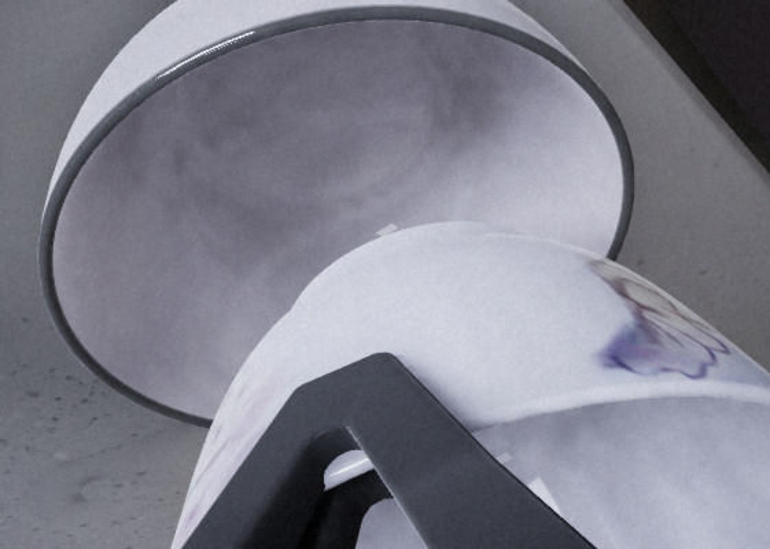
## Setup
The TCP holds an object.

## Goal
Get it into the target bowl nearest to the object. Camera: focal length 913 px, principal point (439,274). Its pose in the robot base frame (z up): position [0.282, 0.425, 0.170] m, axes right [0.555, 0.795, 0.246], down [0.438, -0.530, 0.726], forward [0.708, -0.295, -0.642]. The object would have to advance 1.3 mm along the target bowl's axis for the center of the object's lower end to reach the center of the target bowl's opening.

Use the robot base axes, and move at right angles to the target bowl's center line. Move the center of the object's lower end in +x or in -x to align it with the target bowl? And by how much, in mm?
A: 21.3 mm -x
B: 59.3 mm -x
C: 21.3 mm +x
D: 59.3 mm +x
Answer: A

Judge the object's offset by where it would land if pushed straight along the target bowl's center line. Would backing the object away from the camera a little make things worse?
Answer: Yes

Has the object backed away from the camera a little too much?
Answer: Yes

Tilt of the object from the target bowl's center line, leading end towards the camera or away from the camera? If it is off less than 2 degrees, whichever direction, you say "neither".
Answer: neither

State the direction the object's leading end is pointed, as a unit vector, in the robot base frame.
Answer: [-0.01, 0.01, -1.00]

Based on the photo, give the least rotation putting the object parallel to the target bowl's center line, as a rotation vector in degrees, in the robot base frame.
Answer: [0, -1, 0]

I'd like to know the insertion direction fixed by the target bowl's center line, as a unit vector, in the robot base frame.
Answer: [0.00, 0.00, -1.00]

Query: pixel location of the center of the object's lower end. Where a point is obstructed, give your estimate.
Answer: (424,320)

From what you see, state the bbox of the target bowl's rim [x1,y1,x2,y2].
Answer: [51, 25, 625, 431]

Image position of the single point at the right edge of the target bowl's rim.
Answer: (627,193)

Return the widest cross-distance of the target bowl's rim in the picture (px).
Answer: 584

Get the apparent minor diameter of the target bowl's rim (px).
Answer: 396

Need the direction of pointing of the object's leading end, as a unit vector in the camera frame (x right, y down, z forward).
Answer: [-0.25, -0.73, 0.63]

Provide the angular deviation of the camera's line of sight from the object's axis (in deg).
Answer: 53.3

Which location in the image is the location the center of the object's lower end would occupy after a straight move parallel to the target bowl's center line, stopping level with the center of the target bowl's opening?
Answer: (423,316)

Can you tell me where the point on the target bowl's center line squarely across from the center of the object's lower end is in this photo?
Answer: (359,275)
